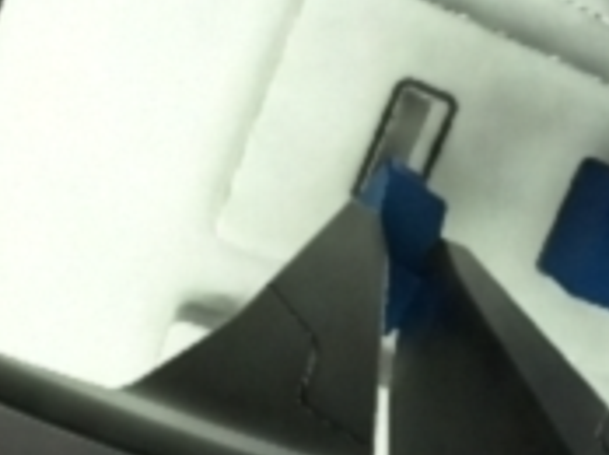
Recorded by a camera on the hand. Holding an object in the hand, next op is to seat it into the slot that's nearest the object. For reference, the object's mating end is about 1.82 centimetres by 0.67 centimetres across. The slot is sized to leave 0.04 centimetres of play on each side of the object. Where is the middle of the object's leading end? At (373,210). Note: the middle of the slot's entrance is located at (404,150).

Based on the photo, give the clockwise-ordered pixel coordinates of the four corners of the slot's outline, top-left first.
(406,87), (447,105), (402,212), (361,196)
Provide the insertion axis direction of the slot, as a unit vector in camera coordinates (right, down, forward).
[-0.19, -0.24, 0.95]
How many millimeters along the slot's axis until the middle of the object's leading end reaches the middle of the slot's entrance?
Can't tell exactly from nearly end-on: about 5 to 19 mm. A look from the side would help.
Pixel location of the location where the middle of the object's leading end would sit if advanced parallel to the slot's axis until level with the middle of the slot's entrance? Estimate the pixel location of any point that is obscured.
(366,197)
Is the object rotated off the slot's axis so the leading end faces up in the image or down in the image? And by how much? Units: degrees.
Hard to tell from this view: somewhere between 33 degrees up and 2 degrees down. A closer look or another angle would help.
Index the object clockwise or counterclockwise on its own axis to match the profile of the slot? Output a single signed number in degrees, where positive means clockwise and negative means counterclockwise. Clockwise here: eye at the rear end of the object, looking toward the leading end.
-12
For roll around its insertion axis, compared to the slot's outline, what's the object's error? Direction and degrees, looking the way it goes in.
Clockwise 12°
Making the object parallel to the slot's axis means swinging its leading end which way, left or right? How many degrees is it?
Can't tell exactly from this view: somewhere between 12 degrees left and 23 degrees right. I'd look again from closer, or from another side.
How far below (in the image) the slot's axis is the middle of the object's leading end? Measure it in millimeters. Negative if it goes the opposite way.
8
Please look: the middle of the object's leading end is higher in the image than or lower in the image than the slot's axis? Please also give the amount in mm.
Lower, 8 mm
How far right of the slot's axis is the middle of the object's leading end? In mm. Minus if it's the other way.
-6
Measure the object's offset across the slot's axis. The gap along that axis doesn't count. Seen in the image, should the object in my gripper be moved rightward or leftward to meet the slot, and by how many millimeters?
Rightward, 6 mm
